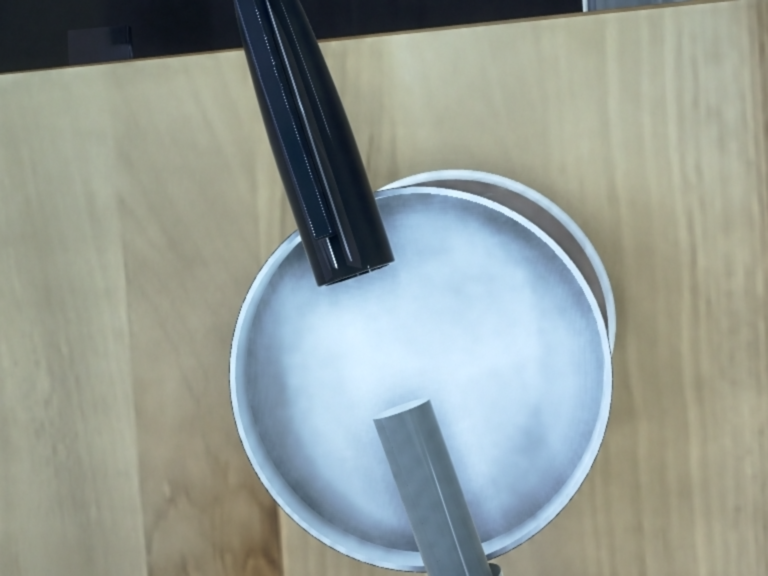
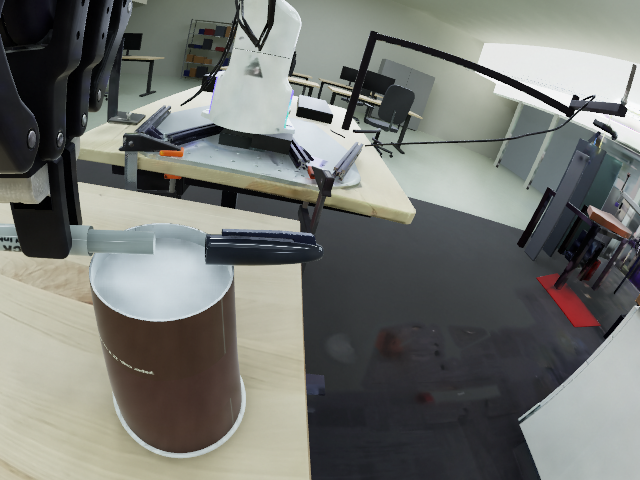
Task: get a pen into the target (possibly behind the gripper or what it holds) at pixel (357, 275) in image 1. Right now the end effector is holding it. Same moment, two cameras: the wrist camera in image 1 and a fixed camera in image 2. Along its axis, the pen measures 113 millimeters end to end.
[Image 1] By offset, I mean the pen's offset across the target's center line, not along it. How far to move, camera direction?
2.5 mm away from the camera.

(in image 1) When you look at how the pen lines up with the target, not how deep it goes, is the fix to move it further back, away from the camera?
Yes
